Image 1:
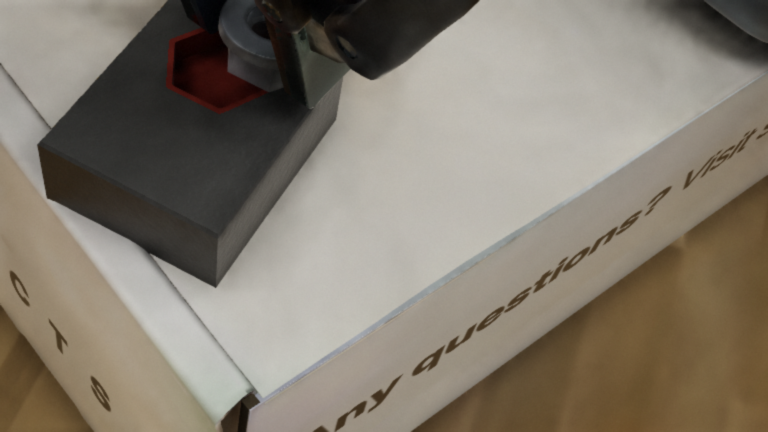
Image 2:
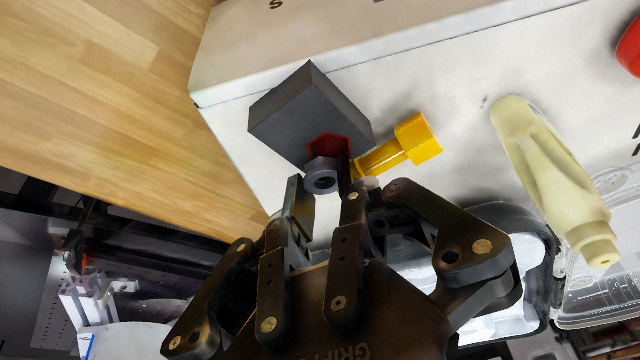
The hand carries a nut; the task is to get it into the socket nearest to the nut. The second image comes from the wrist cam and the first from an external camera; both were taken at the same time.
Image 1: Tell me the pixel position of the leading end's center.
[268, 60]
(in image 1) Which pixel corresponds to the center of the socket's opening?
[221, 65]
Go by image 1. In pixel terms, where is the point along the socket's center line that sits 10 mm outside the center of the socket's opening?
[222, 36]
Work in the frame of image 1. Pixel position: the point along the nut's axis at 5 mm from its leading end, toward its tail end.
[270, 44]
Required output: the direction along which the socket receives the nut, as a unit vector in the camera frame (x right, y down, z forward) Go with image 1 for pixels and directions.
[-0.14, 0.55, 0.83]
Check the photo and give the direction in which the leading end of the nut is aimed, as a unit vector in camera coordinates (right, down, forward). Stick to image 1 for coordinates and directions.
[-0.18, 0.63, 0.76]
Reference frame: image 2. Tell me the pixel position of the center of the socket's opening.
[329, 149]
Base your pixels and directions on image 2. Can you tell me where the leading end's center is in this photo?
[321, 166]
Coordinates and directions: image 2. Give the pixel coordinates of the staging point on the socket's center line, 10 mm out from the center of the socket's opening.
[331, 162]
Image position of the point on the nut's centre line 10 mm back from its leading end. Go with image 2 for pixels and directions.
[324, 180]
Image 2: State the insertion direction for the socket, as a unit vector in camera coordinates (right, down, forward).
[-0.08, -0.76, 0.65]
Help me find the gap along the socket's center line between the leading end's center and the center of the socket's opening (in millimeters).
4.0 mm
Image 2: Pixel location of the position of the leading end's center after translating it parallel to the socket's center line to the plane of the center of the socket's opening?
[320, 161]
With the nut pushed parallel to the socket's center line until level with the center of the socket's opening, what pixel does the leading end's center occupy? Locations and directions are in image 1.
[267, 71]
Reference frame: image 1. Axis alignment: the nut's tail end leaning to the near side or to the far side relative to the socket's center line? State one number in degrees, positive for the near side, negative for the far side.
-6
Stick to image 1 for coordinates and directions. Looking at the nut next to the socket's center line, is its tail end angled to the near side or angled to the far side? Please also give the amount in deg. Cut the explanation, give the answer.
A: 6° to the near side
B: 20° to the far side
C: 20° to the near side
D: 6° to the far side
D
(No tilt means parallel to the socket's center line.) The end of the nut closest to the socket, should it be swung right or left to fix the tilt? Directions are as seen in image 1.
It should be swung right.
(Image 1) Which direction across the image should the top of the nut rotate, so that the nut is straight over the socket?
Left
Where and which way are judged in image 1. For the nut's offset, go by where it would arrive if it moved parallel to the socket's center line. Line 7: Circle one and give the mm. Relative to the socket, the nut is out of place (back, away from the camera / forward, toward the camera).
Forward, toward the camera, 0.8 mm
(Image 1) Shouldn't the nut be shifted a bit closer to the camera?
No
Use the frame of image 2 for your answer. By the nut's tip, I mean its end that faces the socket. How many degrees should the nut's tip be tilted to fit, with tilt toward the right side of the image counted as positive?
4°
